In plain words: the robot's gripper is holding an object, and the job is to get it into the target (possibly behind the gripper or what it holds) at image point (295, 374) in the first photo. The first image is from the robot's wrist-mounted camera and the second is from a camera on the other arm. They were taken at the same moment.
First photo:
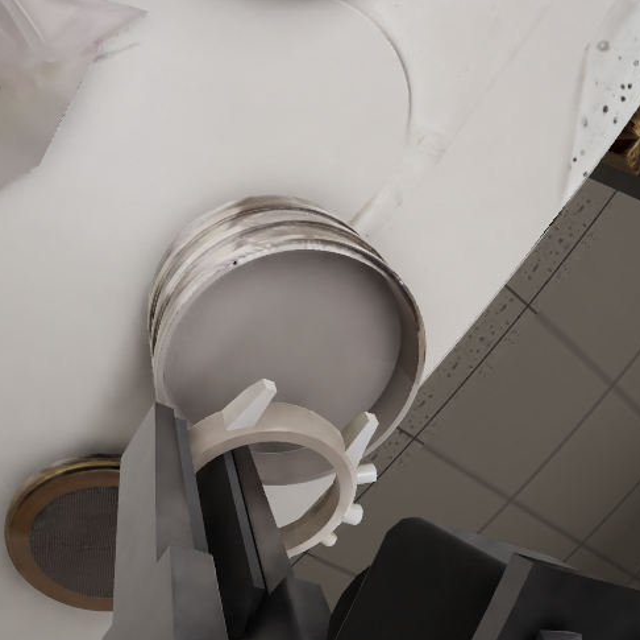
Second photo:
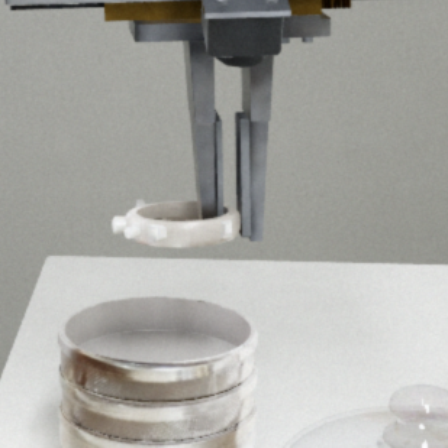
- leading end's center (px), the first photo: (255, 474)
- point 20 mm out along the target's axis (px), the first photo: (316, 418)
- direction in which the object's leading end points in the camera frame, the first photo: [-0.11, -0.45, 0.88]
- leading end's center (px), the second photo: (183, 236)
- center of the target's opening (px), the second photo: (157, 328)
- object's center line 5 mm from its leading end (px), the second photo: (182, 222)
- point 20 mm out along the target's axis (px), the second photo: (158, 272)
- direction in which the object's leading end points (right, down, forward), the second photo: [0.02, 0.99, 0.10]
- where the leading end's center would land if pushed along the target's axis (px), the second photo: (181, 314)
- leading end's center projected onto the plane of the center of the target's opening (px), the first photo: (234, 403)
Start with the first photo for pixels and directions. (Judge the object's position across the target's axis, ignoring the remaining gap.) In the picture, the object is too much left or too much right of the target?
Too much left
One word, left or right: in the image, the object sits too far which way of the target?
left
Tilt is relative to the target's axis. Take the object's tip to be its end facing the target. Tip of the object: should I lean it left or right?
Left.
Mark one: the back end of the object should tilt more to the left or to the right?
right
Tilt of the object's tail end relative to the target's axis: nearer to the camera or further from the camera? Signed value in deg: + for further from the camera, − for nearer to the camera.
4.1
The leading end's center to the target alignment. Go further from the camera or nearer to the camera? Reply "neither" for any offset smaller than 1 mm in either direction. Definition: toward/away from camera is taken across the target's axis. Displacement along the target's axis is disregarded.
nearer
